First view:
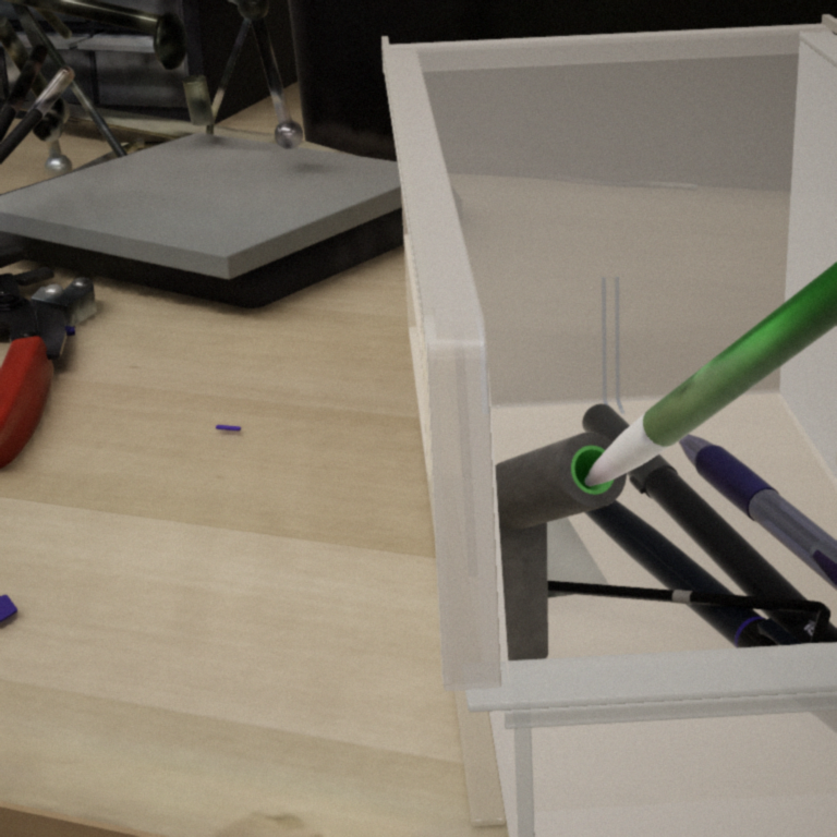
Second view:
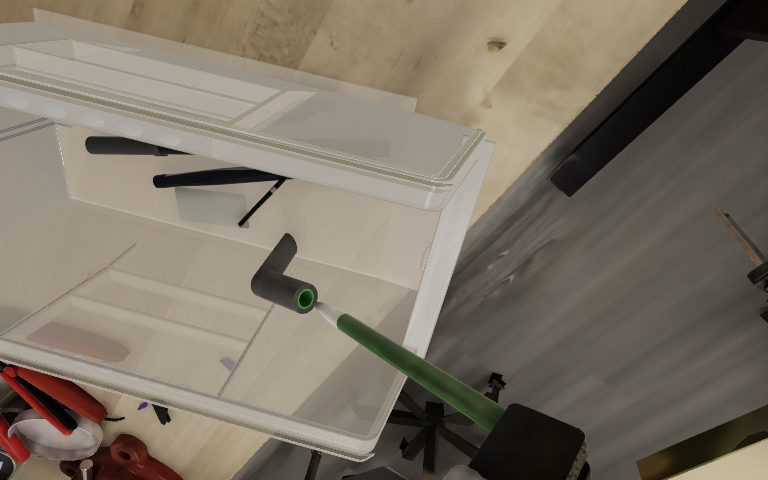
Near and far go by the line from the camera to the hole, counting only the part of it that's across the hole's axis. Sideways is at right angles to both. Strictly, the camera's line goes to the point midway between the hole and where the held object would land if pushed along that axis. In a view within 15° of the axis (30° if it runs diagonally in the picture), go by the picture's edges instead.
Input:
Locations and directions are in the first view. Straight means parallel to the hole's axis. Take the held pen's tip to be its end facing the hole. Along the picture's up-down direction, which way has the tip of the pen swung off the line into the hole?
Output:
Downward

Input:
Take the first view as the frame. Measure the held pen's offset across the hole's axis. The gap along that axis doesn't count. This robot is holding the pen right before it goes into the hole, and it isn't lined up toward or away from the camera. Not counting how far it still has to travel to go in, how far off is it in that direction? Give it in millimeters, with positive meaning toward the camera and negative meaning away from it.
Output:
+3.8 mm

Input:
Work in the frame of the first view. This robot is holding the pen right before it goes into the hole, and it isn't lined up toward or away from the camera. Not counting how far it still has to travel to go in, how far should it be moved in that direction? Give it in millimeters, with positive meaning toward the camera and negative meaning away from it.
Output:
-3.8 mm

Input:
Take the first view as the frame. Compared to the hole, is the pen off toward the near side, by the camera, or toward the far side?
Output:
Toward the near side, 3.8 mm.

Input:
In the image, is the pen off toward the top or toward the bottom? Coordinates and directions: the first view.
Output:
Bottom

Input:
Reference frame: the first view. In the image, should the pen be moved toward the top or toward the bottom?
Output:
Top

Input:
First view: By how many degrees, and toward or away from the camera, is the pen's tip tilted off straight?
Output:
5 degrees, toward the camera.
